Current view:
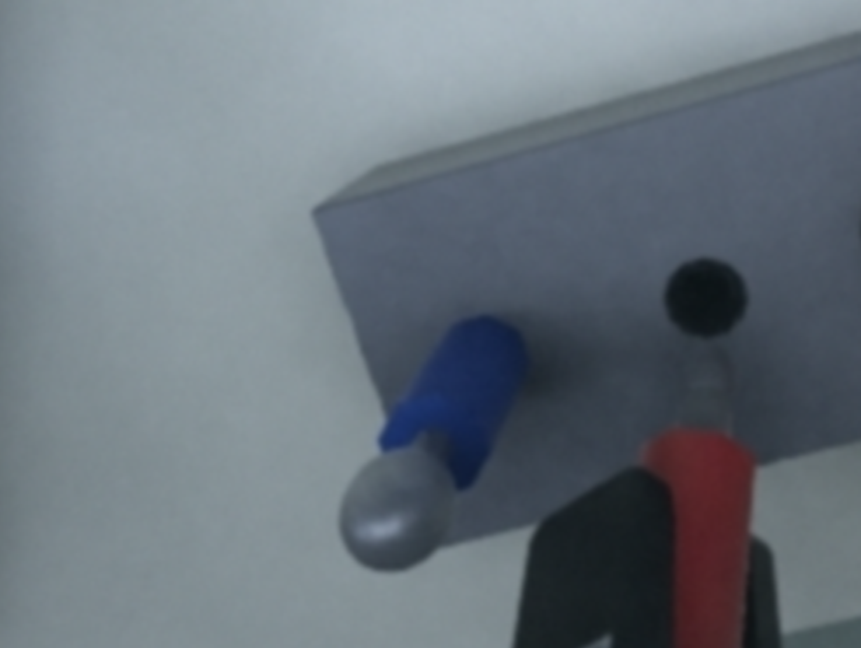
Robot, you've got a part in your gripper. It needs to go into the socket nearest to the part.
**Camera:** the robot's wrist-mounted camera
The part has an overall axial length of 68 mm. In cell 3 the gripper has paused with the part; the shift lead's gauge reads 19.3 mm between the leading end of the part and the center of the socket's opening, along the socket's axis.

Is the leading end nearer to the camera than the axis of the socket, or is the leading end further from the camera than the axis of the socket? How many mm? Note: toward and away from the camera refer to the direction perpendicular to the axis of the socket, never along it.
0.5 mm further

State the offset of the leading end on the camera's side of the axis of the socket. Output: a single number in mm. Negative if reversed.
-0.5

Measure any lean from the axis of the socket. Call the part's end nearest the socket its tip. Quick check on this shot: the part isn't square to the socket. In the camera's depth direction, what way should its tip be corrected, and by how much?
Away from the camera, 28°

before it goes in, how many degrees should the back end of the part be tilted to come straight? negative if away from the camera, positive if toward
+28°

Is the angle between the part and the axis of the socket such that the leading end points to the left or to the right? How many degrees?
5° right

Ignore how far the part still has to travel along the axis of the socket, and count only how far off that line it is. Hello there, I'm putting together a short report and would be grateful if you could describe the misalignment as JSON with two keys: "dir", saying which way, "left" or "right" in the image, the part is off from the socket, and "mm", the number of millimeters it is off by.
{"dir": "right", "mm": 1.8}

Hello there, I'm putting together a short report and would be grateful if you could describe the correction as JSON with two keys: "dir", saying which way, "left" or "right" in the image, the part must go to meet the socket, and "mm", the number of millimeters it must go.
{"dir": "left", "mm": 1.8}
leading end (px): [713, 352]
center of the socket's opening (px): [705, 298]
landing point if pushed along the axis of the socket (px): [715, 301]
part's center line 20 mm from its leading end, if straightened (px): [711, 422]
